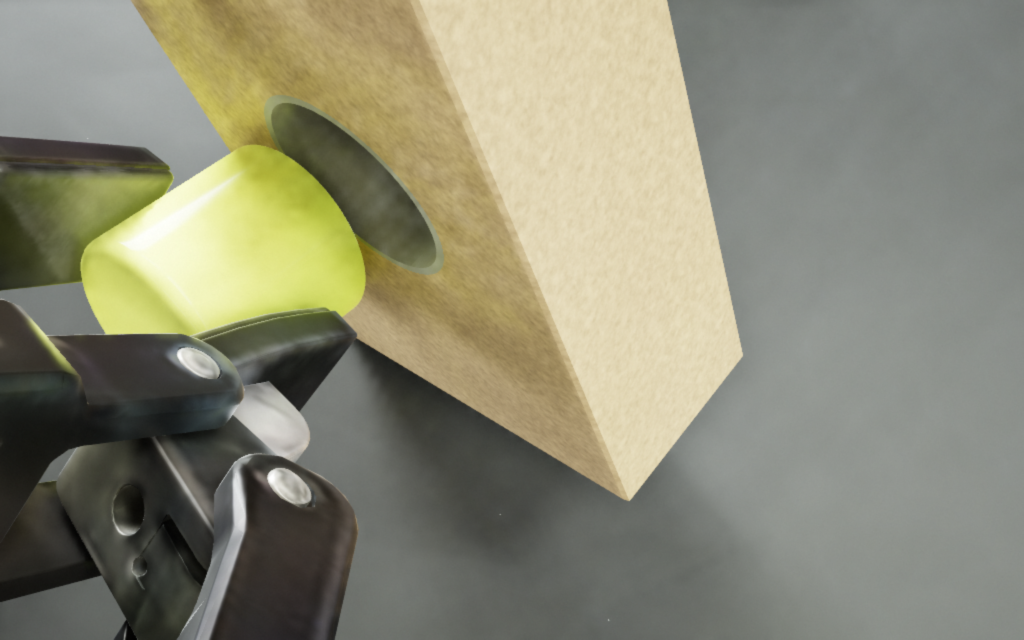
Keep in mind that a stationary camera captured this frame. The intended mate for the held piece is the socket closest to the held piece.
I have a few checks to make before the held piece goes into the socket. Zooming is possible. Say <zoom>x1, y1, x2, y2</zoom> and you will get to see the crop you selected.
<zoom>90, 20, 610, 540</zoom>
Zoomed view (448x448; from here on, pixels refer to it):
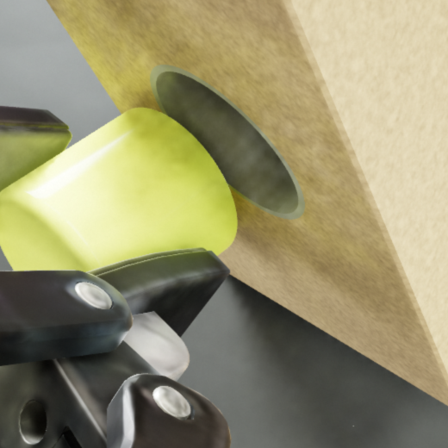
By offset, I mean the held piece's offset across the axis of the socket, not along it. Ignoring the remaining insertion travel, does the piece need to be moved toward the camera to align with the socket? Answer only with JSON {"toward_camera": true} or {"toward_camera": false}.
{"toward_camera": true}
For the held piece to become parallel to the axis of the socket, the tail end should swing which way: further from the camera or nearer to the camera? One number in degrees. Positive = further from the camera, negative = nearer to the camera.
15
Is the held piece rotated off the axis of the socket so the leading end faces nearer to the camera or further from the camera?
further
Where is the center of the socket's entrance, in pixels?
[226, 145]
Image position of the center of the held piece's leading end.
[176, 181]
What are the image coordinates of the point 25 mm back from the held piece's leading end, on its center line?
[69, 256]
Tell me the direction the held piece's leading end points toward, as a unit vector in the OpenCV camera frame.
[0.61, -0.55, 0.57]
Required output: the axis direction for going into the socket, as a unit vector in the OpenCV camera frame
[0.63, -0.71, 0.33]
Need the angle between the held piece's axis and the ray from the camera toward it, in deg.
61 degrees
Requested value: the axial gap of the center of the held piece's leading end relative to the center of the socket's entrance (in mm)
5.8 mm
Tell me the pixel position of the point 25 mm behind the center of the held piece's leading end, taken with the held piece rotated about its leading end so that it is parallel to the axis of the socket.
[77, 278]
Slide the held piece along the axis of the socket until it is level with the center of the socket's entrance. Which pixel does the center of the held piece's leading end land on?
[197, 160]
